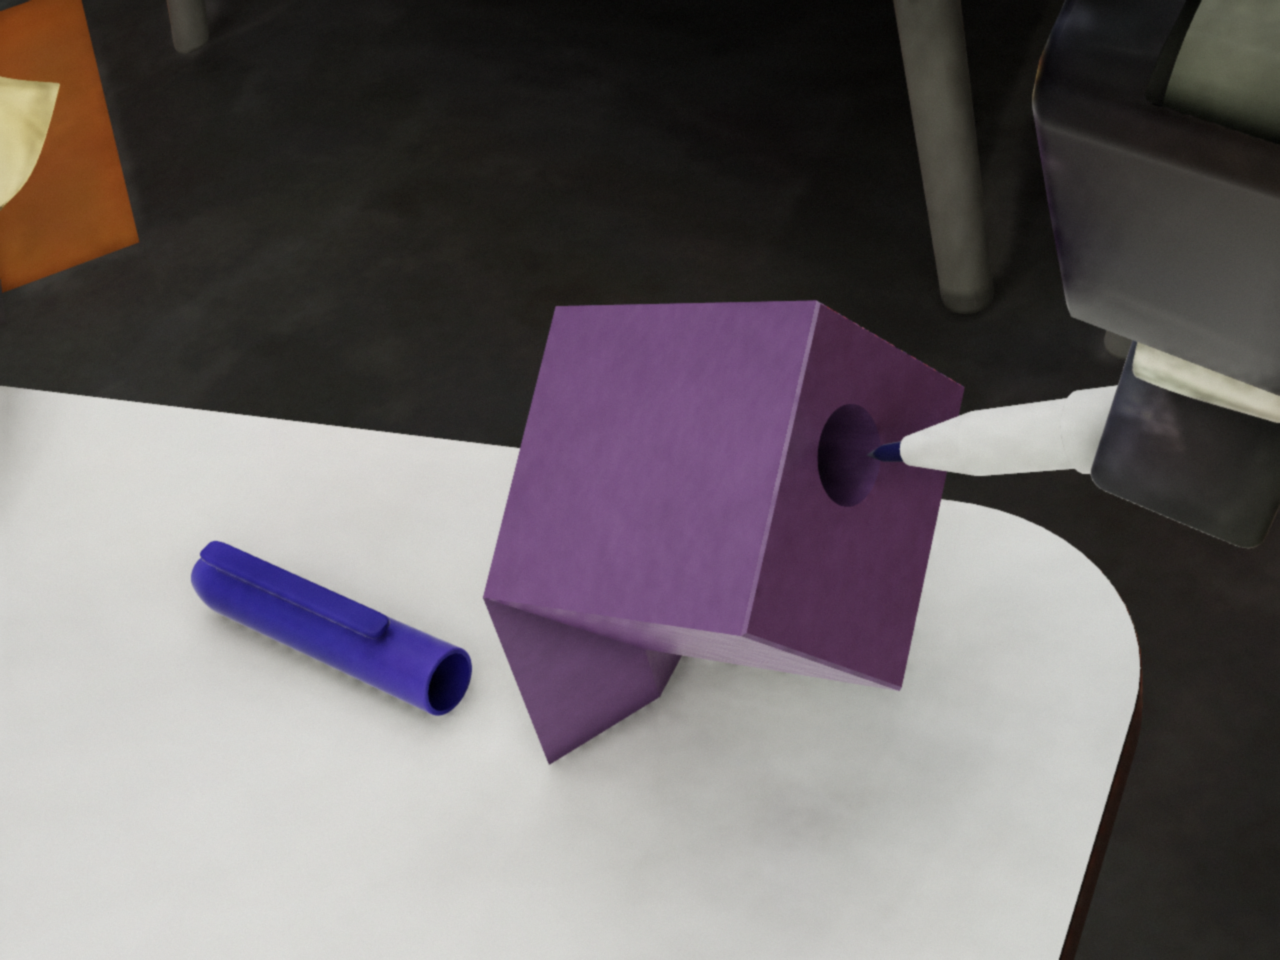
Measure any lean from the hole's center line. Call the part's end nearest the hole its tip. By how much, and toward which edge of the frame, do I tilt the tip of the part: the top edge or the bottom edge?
8° toward the top edge
